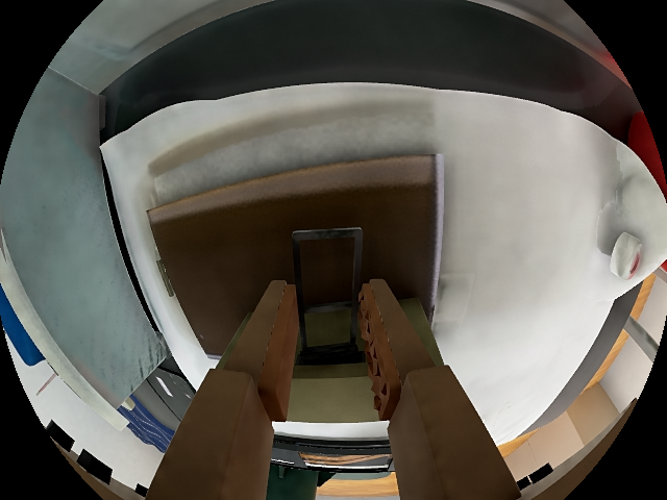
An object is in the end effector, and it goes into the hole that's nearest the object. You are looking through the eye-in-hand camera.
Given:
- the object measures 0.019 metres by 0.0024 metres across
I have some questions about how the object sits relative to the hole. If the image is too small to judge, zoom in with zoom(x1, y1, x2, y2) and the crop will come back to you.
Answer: zoom(180, 210, 400, 430)
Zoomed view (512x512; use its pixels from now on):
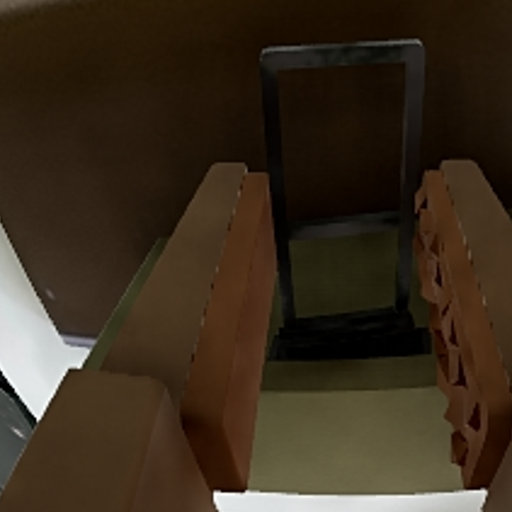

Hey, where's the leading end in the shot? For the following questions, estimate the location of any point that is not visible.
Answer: (346, 335)

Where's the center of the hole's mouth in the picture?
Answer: (348, 345)

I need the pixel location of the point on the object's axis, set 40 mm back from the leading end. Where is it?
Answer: (344, 69)

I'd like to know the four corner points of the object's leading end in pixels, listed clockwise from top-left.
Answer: (279, 336), (409, 320), (413, 331), (281, 348)

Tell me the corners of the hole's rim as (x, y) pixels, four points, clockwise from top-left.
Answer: (280, 335), (422, 328), (423, 353), (274, 359)

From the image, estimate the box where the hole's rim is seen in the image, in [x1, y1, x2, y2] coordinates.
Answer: [274, 328, 423, 359]

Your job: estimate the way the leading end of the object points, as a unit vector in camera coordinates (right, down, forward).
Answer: [0.00, 0.92, 0.39]

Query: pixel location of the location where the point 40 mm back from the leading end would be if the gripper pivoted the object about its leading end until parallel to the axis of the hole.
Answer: (282, 71)

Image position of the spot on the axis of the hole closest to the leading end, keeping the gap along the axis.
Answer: (345, 334)

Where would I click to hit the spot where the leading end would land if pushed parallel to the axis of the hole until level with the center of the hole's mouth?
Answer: (349, 346)

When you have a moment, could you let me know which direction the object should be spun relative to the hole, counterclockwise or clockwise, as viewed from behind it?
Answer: Clockwise

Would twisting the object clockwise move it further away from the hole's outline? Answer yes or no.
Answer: No

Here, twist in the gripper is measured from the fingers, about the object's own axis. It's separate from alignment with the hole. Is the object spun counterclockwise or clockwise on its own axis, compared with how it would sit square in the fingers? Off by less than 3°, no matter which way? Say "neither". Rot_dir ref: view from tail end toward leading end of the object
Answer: Counterclockwise

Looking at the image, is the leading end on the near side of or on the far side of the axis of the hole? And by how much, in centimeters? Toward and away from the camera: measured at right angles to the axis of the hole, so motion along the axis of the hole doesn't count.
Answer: 0.0 cm

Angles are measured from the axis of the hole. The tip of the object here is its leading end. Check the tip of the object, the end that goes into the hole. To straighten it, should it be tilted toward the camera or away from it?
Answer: Toward the camera

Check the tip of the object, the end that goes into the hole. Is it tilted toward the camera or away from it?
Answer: Away from it

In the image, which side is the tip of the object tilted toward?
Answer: Left
